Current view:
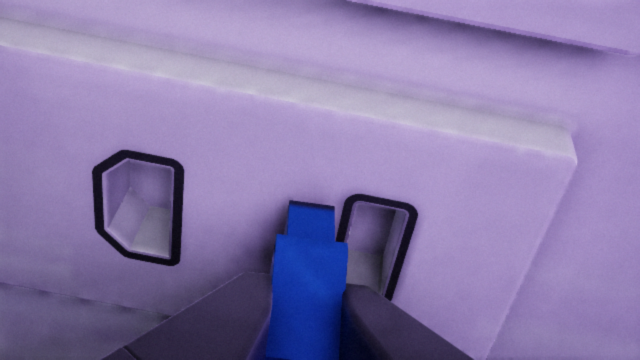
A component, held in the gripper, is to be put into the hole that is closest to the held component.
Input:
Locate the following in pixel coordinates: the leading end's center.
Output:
(303, 249)
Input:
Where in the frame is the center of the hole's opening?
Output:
(369, 254)
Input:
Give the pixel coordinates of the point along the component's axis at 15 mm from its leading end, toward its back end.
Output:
(299, 322)
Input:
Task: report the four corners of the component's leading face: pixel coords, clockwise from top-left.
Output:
(289, 199), (334, 206), (315, 293), (274, 288)
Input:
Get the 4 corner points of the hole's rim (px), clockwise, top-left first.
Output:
(356, 202), (406, 212), (380, 300), (335, 291)
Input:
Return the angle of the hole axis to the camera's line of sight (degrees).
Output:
43°
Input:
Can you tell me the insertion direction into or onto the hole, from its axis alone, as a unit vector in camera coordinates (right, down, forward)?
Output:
[0.12, -0.61, 0.79]
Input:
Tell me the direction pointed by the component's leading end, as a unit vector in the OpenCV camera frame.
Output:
[0.01, -0.59, 0.81]
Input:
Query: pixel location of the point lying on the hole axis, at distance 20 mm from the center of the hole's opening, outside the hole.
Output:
(359, 355)
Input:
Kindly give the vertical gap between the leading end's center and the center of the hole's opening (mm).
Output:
2.9 mm
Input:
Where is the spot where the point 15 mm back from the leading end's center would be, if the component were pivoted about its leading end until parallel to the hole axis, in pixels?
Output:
(288, 323)
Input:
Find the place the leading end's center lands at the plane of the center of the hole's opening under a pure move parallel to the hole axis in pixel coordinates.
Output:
(305, 236)
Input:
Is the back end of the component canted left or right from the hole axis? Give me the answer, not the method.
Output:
right
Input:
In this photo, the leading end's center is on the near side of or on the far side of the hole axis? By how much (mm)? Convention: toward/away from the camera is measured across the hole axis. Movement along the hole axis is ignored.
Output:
near side, 1.7 mm
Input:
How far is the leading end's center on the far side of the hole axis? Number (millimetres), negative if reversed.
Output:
-1.7
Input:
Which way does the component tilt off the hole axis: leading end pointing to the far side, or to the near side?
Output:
far side
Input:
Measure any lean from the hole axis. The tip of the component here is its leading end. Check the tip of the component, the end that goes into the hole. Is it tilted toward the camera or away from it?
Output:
Away from it
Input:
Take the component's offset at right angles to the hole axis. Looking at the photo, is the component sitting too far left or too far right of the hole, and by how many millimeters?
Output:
Too far left, 10.2 mm
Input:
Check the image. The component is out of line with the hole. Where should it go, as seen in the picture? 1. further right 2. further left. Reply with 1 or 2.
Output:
1
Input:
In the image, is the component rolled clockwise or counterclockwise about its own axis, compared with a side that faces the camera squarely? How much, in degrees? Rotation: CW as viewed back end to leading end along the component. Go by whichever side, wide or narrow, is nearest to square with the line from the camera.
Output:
clockwise, 6°
